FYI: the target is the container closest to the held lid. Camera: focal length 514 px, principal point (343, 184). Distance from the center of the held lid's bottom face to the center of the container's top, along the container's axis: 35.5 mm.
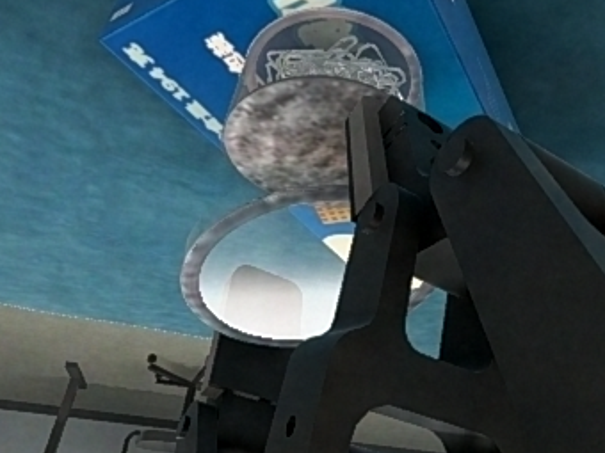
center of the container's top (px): (325, 153)
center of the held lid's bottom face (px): (316, 259)
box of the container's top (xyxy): [221, 75, 429, 209]
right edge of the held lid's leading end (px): (437, 252)
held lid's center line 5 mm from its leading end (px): (318, 277)
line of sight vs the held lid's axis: 53 degrees
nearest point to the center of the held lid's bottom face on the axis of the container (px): (313, 266)
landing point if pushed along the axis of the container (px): (328, 144)
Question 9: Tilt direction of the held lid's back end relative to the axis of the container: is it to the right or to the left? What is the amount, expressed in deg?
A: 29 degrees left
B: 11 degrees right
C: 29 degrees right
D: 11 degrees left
B
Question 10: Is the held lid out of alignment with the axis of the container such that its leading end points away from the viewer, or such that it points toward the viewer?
away
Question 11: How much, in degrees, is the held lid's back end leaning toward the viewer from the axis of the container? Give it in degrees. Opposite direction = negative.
11
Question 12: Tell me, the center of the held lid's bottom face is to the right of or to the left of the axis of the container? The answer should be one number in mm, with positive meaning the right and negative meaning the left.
0.6
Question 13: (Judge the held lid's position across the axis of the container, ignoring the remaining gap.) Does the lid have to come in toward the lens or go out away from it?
out
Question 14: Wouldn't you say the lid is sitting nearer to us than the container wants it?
Yes
